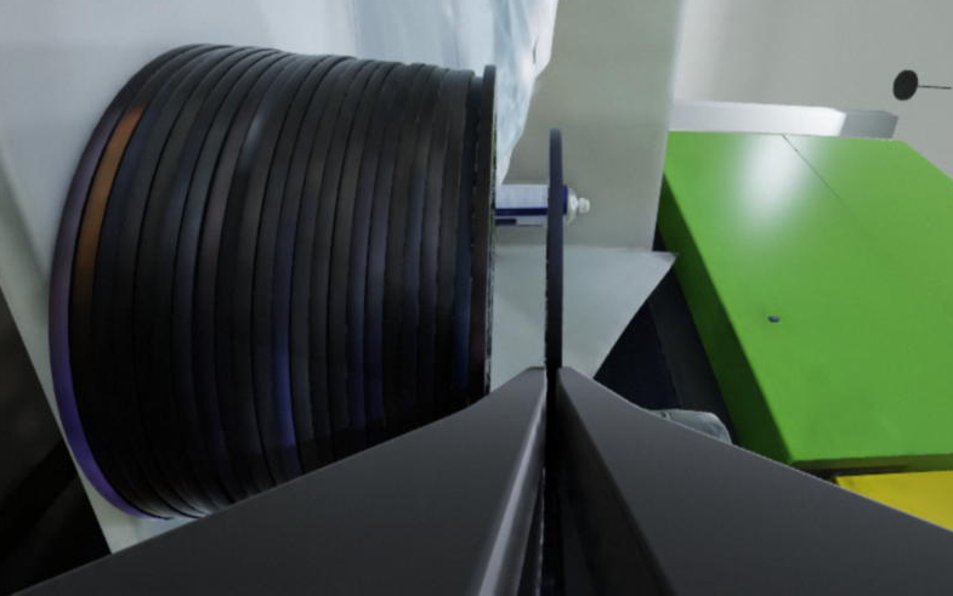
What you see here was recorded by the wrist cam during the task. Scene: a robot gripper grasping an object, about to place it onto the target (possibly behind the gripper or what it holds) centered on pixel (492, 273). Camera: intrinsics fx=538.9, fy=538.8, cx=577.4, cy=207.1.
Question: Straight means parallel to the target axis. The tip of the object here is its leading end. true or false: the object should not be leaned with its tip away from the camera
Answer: true

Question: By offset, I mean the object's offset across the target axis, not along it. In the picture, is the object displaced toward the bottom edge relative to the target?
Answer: Yes

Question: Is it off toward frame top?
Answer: No
